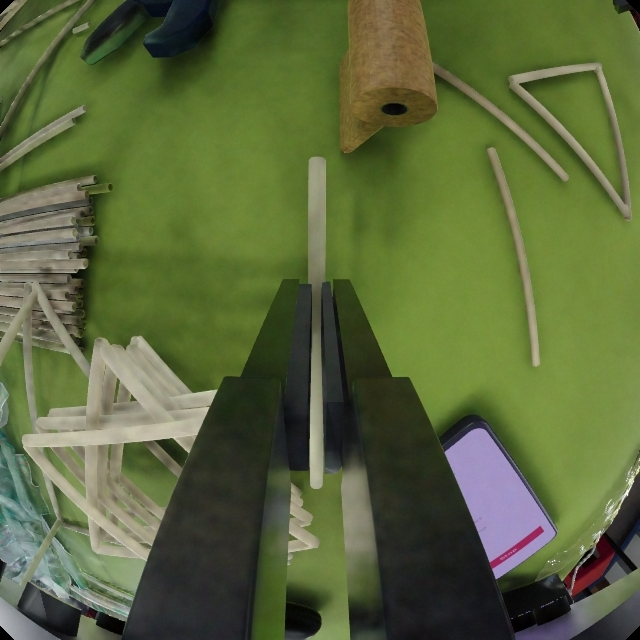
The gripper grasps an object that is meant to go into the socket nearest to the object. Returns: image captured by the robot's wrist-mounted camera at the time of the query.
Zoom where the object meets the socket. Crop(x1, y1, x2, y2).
crop(140, 10, 460, 330)
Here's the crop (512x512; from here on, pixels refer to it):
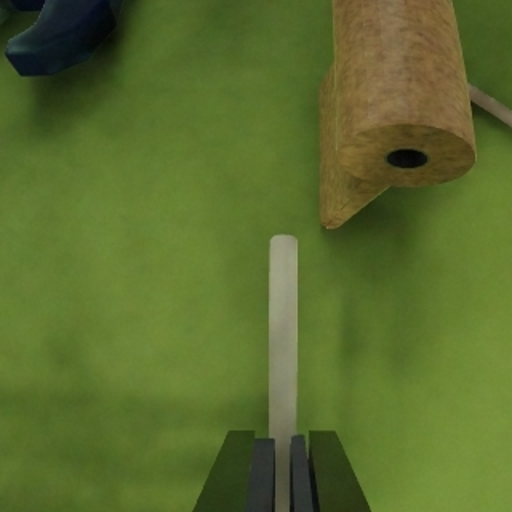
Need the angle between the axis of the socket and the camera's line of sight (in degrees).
61°
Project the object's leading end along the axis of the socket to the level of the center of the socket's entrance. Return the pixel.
(285, 146)
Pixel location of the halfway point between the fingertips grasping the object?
(281, 477)
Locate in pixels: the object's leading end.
(283, 237)
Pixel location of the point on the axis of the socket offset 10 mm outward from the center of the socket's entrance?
(409, 210)
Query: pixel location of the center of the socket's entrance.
(406, 159)
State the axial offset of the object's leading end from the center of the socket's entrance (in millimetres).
16.8 mm
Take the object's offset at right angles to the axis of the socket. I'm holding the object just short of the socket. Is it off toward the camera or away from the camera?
It's off toward the camera.
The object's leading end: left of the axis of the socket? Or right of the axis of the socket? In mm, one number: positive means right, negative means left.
-19.9
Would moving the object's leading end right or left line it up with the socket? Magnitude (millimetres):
Right, 19.9 mm
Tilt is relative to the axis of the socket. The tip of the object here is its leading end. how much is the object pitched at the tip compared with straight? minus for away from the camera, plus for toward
+5°
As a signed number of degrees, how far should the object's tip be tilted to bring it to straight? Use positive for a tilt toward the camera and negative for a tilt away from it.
-5°
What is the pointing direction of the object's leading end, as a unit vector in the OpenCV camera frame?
[0.01, -0.97, -0.26]
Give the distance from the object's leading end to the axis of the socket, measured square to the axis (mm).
20.3 mm
